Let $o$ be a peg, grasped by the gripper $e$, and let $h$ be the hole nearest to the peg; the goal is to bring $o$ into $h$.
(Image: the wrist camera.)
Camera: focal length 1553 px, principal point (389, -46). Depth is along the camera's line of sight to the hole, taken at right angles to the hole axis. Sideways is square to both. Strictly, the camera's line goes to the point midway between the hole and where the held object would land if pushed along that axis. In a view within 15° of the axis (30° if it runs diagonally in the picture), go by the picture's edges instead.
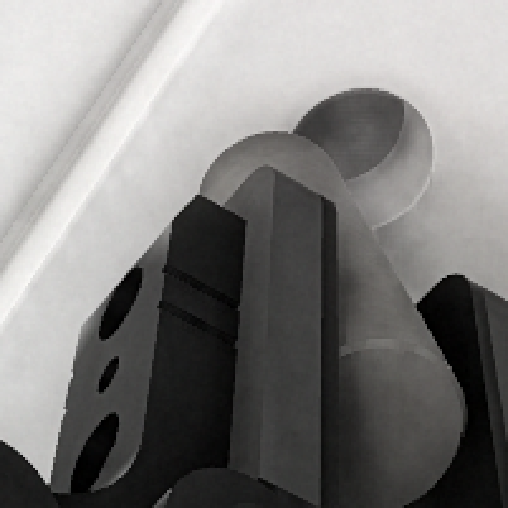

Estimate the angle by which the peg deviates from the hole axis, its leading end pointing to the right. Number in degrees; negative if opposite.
-1
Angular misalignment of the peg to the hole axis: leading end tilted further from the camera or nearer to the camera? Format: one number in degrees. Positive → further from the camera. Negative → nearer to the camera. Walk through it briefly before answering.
If it were straight, the peg would be seen about 26° from end-on
It's seen about 25° from end-on
Its rear end leans 26 - 25 = 1° nearer to the camera, so its leading end points further from the camera
=> 1
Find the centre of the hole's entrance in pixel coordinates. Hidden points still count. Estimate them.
(360, 160)
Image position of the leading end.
(269, 199)
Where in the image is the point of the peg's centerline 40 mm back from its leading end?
(347, 377)
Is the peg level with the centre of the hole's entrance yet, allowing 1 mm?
yes
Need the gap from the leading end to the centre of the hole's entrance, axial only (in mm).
0.5 mm
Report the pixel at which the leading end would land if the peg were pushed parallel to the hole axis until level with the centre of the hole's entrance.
(269, 197)
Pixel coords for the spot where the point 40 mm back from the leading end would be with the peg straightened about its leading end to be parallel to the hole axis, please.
(343, 389)
